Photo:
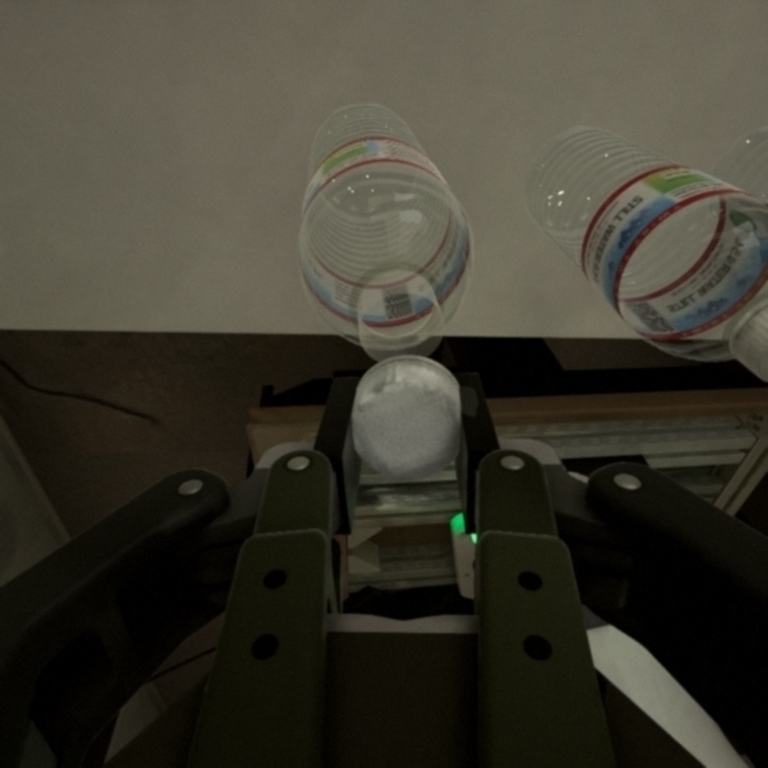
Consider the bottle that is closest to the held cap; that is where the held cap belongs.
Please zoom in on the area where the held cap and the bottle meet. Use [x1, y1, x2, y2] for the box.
[250, 160, 540, 450]
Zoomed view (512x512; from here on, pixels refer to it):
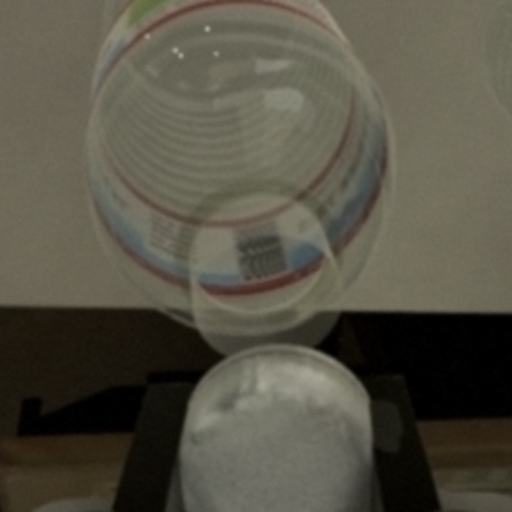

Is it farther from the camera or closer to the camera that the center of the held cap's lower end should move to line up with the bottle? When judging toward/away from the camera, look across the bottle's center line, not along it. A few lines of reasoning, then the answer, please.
Leading end at (279, 432), bottle at (259, 261)
Gap along the axis ≈ 34.6 mm
Pushed straight on, it lands at (255, 307)
Its miss has a component of 44.0 px farther from the camera
Scale that way ≈ 4.83 px/mm
Offset = 44.0 / 4.83 = 9.1 mm
=> closer

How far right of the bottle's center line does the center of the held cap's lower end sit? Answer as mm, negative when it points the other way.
-2.2

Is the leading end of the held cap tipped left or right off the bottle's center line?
right

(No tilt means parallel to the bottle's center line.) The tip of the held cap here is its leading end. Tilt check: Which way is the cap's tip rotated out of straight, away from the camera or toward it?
The tip is rotated 14° away from the camera.

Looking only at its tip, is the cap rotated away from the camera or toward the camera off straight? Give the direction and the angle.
Away from the camera, 14°
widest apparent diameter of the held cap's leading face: 190 px
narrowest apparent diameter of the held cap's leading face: 166 px
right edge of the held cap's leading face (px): (375, 418)
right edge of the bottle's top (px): (343, 243)
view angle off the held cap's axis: 29 deg
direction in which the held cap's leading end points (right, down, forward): [0.07, -0.44, 0.89]
